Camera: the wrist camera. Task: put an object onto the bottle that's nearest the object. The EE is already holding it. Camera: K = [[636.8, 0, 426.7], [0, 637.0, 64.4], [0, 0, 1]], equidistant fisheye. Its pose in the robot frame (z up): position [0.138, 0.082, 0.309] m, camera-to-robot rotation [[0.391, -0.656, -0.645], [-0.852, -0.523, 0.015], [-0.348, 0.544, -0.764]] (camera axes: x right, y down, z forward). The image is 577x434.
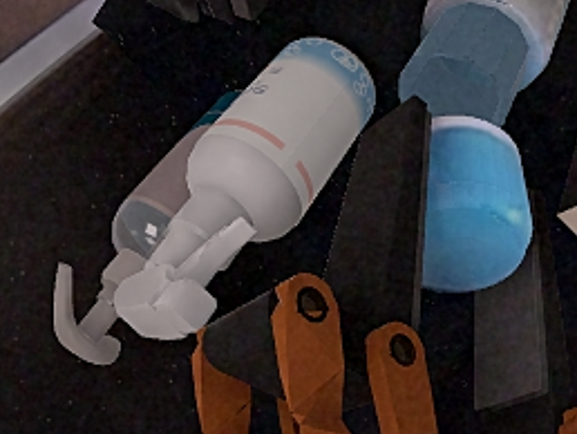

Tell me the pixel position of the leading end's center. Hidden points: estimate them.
(451, 170)

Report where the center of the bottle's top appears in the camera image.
(450, 100)

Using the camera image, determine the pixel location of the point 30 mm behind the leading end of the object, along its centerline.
(458, 253)

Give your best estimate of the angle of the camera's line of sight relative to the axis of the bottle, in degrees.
42°

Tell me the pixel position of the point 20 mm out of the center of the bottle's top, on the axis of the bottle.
(426, 145)

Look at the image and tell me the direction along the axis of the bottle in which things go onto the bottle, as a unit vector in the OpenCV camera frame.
[0.35, -0.54, 0.76]

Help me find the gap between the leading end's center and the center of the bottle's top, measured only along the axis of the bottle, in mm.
15 mm

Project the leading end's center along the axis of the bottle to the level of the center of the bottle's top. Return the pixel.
(468, 135)

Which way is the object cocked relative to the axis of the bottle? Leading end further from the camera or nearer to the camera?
further

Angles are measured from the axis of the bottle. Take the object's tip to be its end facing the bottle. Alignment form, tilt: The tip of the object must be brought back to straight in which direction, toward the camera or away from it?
The tip must be brought back 9° toward the camera.

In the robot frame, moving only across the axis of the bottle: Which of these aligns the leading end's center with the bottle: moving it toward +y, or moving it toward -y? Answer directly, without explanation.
+y

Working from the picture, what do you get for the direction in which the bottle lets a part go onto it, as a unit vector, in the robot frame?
[0.00, 0.00, -1.00]

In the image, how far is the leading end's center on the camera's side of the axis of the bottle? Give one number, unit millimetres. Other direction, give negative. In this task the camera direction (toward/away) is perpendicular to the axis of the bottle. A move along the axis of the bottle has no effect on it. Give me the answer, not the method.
-9

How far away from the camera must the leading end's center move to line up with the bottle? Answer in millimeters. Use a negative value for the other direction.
-9

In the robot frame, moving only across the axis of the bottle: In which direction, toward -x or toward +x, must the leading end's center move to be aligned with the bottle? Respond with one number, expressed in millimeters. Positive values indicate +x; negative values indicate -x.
8

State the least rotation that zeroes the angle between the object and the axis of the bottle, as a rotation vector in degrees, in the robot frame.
[-19, -11, 0]

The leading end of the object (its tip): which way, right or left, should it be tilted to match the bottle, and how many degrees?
Right, 20°

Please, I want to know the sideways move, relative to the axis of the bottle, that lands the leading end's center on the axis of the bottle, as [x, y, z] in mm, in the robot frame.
[8.2, 10.1, 0.0]
